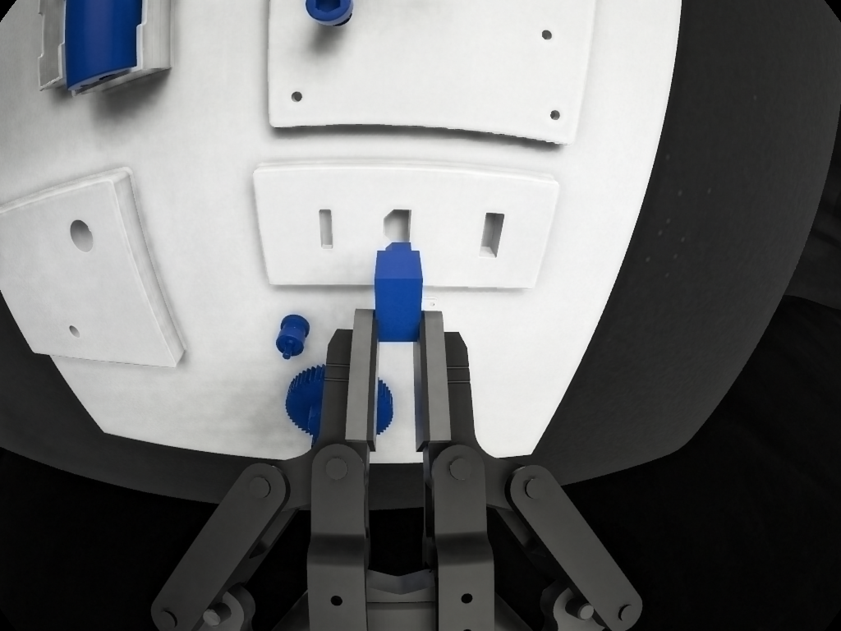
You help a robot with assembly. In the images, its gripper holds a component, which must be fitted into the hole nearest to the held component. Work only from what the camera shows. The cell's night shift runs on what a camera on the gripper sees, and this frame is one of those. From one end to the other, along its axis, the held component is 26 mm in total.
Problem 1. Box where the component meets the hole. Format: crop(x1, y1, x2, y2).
crop(310, 130, 490, 310)
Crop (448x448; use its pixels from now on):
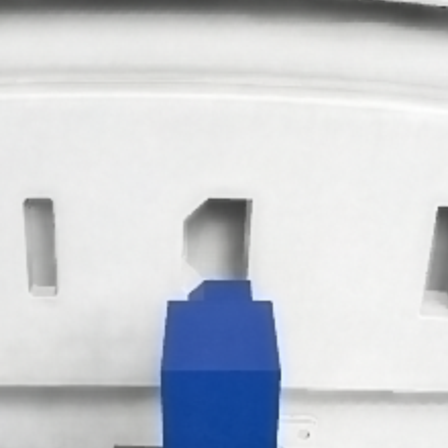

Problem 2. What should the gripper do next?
Move the component 1.6 mm nearer to the camera. Then slide it straight in.

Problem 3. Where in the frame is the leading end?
[218, 336]

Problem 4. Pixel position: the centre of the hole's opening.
[215, 255]

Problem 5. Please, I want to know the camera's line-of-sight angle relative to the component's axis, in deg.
28

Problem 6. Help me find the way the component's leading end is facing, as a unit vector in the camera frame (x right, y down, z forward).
[-0.06, -0.60, 0.80]

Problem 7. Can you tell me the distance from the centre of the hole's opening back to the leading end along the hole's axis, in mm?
22.8

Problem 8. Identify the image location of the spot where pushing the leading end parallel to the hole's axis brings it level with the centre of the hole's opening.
[215, 265]

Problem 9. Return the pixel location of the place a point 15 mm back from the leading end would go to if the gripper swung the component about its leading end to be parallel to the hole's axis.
[221, 398]

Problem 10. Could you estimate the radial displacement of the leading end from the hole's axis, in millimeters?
1.6
